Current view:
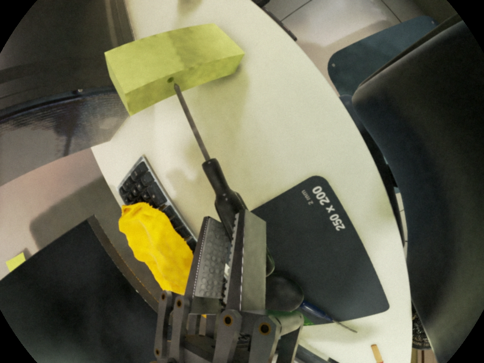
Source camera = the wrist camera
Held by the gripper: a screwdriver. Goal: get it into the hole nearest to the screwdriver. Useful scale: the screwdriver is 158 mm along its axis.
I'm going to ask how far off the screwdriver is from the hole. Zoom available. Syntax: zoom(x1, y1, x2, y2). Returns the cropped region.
zoom(130, 40, 230, 140)
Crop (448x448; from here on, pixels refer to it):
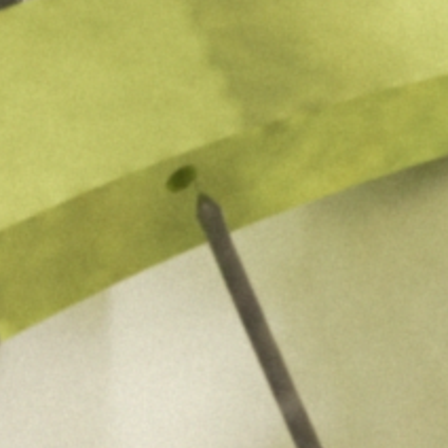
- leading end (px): (194, 179)
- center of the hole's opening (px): (181, 178)
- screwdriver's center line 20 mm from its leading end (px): (237, 282)
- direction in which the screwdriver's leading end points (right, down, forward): [-0.41, -0.90, -0.14]
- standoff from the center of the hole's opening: 1.7 mm
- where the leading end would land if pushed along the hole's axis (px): (190, 173)

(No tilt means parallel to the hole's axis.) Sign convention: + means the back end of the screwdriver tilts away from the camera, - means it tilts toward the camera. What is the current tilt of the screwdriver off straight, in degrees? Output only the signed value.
+6

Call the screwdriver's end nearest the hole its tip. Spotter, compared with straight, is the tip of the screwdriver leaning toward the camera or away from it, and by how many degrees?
Toward the camera, 6°

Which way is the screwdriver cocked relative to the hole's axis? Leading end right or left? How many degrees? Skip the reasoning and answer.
11° right

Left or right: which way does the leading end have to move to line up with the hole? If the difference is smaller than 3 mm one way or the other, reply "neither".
neither

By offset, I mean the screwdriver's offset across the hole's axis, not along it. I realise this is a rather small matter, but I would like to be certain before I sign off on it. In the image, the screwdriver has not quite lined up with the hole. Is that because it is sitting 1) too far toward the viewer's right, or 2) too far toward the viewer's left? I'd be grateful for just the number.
1
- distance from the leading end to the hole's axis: 1.6 mm
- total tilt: 13°
